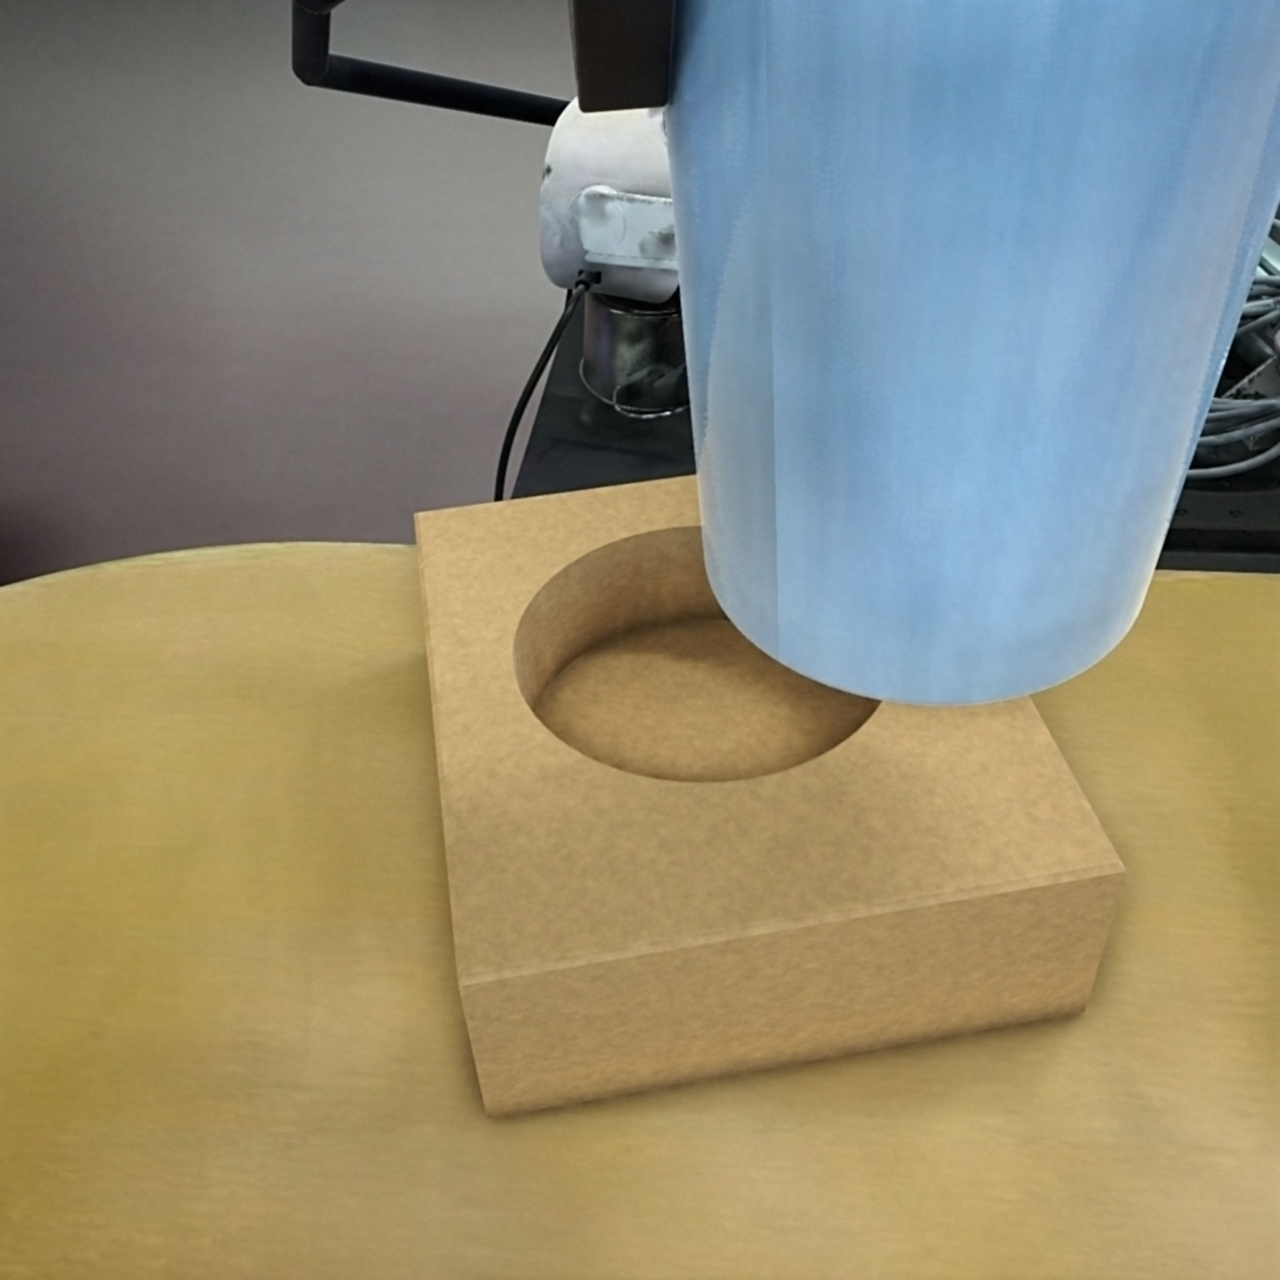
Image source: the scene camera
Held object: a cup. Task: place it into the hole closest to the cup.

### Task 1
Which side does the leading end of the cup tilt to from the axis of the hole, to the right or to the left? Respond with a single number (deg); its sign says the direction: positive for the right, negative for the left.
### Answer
0
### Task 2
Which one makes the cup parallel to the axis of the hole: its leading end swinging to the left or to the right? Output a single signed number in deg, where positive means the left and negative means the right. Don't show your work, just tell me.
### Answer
0
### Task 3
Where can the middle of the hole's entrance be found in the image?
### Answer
(703, 641)
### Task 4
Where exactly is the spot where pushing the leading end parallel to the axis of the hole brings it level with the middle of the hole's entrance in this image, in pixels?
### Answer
(895, 762)
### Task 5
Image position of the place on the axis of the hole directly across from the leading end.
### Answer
(700, 444)
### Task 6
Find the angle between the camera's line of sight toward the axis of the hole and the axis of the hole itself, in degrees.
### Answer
48
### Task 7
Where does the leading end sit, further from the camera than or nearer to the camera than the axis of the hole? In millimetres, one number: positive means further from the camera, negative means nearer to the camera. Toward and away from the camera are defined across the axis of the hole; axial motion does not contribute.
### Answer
-18.5
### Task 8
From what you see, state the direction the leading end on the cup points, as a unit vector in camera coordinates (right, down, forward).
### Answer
[0.04, 0.74, 0.67]
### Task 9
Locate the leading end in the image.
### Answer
(919, 559)
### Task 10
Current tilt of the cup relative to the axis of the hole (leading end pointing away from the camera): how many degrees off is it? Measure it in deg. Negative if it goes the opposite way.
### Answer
1
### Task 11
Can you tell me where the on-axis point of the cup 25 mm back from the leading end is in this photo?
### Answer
(946, 330)
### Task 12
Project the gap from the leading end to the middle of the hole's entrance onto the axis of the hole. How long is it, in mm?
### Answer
28.6 mm
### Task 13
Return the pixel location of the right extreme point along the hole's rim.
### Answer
(896, 649)
